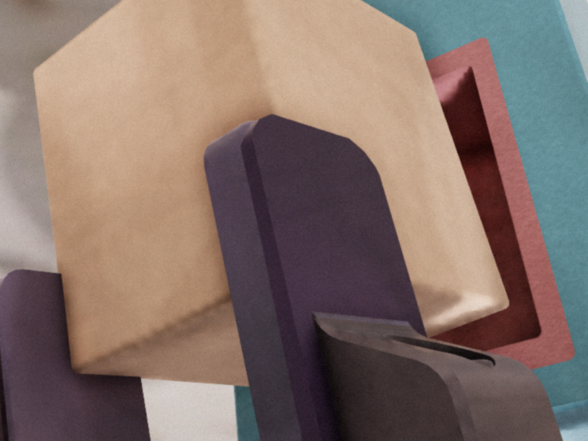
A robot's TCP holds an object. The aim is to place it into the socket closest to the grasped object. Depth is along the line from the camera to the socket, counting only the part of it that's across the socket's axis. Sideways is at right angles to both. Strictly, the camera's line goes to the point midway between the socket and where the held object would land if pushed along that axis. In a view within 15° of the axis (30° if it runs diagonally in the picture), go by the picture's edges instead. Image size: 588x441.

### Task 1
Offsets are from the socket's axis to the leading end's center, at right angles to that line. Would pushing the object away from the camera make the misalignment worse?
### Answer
Yes

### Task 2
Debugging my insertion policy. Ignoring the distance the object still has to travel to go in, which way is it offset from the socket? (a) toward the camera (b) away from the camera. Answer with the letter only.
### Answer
b

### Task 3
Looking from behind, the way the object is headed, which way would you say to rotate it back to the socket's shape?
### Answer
Clockwise.

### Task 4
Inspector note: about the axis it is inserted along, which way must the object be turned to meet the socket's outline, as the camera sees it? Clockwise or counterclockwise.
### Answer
clockwise

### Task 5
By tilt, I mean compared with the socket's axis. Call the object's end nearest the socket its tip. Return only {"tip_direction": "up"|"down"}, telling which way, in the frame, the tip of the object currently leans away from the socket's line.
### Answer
{"tip_direction": "up"}
